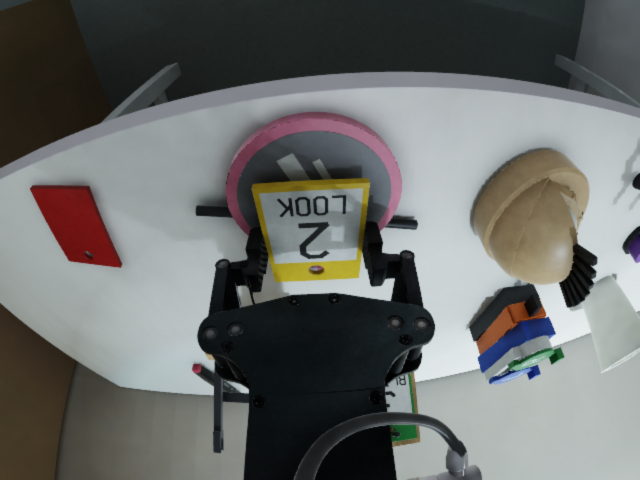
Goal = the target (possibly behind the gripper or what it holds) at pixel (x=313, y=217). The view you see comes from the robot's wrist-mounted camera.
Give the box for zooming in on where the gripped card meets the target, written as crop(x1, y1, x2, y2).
crop(80, 0, 440, 360)
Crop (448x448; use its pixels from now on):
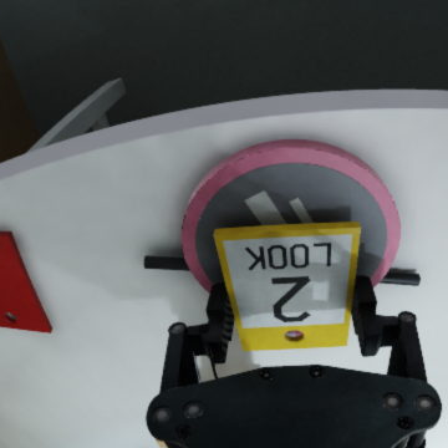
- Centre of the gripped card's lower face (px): (291, 293)
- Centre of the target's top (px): (290, 270)
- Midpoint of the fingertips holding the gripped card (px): (291, 302)
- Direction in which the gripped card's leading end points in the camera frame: [-0.04, -0.75, 0.66]
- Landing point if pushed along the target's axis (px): (290, 280)
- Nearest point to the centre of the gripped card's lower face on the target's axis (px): (291, 283)
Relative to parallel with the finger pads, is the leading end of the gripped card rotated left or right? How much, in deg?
Unclear from this view: probably between 26° left and 6° right. I'd look again from closer, or from another side.
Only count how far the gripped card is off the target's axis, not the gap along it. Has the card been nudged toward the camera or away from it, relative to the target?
Away from it
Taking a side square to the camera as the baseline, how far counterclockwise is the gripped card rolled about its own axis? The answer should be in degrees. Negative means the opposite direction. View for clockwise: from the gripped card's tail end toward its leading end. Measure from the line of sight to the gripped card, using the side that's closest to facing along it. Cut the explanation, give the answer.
1
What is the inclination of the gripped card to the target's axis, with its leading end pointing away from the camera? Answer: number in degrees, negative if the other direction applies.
-1
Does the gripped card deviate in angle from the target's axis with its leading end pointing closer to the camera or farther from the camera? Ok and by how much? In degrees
1° closer
